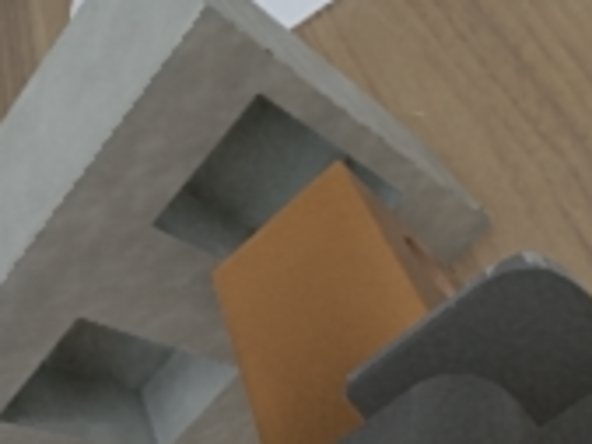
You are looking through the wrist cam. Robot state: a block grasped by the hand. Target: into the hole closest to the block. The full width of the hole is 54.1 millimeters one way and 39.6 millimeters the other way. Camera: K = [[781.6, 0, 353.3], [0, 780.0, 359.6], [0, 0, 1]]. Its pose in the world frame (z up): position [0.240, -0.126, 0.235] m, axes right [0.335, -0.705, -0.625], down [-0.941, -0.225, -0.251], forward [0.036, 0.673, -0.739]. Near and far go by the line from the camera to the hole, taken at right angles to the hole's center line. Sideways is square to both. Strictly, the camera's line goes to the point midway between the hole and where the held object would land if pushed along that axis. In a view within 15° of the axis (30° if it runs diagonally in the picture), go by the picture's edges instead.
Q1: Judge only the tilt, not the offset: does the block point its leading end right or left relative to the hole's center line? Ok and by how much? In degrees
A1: Right, 4 degrees
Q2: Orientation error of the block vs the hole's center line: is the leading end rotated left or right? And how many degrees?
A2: Right, 4 degrees
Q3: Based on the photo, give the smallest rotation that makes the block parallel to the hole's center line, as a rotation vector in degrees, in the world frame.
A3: [8, -5, 0]
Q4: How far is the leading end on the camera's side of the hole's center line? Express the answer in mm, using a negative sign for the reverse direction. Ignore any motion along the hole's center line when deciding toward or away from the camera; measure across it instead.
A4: -10
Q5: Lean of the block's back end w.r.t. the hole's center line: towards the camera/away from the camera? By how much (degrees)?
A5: Towards, 8 degrees
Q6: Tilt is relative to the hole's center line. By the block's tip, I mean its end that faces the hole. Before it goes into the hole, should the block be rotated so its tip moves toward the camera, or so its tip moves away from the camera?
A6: It should be rotated so its tip moves toward the camera.
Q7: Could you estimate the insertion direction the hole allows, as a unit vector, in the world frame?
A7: [0.55, 0.84, 0.00]
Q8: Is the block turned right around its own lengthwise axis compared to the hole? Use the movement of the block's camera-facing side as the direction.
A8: Yes
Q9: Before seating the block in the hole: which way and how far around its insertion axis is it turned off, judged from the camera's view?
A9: clockwise 7°
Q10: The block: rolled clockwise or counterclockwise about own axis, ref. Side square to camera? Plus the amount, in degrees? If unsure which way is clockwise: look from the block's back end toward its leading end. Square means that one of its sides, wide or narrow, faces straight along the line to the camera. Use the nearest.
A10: Counterclockwise, 18 degrees
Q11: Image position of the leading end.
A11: (344, 277)
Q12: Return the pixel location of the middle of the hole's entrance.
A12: (286, 209)
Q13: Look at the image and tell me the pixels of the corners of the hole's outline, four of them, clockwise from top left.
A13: (258, 91), (405, 194), (308, 298), (150, 226)
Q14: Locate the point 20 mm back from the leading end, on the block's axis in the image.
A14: (370, 329)
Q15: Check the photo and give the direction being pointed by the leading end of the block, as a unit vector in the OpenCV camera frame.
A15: [-0.30, -0.66, 0.69]
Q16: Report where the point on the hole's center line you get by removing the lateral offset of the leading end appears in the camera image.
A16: (318, 261)
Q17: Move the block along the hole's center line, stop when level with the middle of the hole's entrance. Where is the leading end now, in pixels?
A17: (312, 226)
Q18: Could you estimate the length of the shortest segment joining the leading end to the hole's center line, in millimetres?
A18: 10 mm
